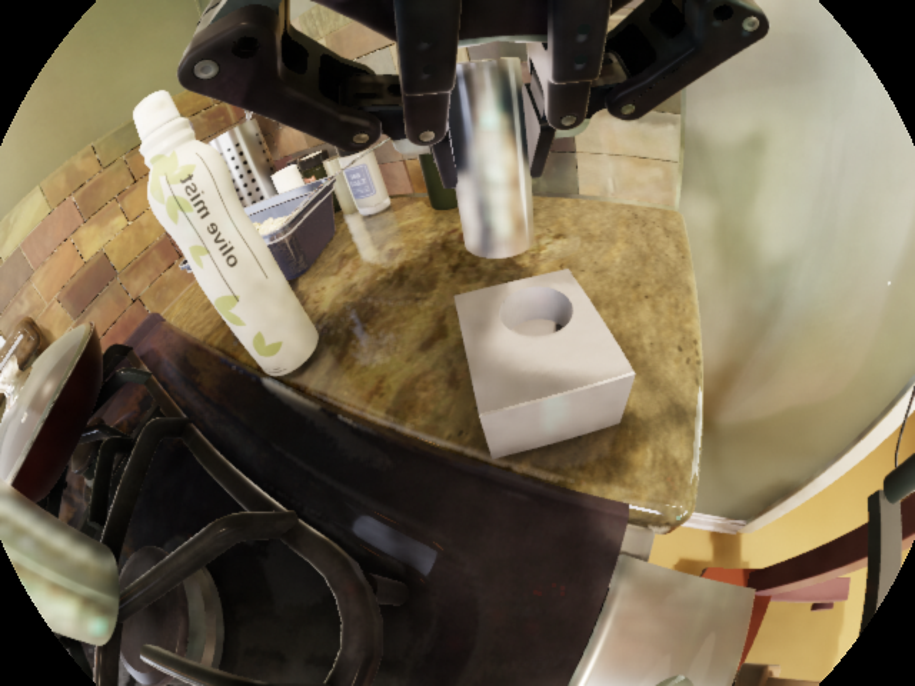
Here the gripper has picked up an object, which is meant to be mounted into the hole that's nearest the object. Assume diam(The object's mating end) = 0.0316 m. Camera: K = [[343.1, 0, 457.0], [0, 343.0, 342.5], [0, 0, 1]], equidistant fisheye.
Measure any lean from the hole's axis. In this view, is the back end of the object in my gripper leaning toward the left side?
No

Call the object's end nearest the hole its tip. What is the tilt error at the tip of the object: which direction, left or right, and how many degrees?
Left, 3°

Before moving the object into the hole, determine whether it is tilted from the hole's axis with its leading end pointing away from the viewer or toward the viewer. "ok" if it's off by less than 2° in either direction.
ok

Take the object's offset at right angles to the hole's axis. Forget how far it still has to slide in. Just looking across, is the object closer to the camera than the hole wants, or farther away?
farther away

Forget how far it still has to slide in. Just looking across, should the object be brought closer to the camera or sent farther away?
closer
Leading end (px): [499, 241]
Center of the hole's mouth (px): [536, 309]
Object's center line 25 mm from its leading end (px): [493, 189]
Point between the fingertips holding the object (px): [488, 163]
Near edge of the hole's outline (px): [539, 336]
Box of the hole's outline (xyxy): [499, 286, 573, 336]
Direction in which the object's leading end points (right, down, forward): [0.16, 0.70, 0.70]
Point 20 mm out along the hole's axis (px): [533, 275]
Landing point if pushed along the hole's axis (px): [507, 296]
